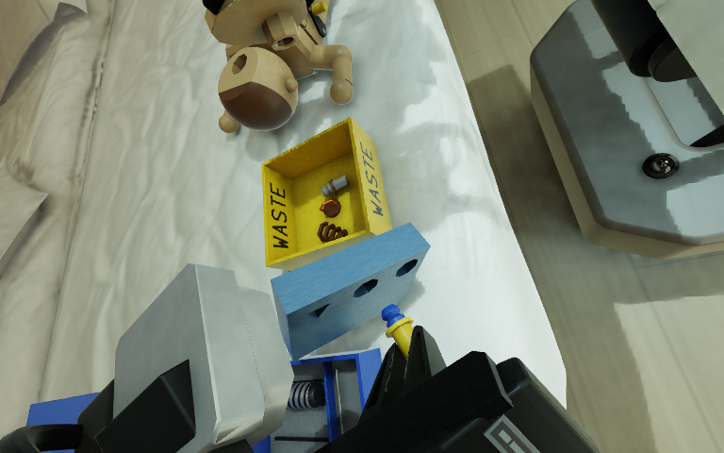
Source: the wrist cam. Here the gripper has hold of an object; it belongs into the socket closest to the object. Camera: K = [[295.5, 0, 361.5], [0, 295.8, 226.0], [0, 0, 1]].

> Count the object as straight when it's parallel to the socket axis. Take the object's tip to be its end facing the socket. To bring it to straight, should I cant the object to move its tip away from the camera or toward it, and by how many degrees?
Tip toward the camera, 3°

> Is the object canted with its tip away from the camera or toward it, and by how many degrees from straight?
Tip away from the camera, 3°

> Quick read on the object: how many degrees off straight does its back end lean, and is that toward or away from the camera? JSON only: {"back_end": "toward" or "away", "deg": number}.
{"back_end": "toward", "deg": 3}

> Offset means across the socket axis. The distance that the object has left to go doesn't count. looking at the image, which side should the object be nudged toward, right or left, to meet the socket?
left
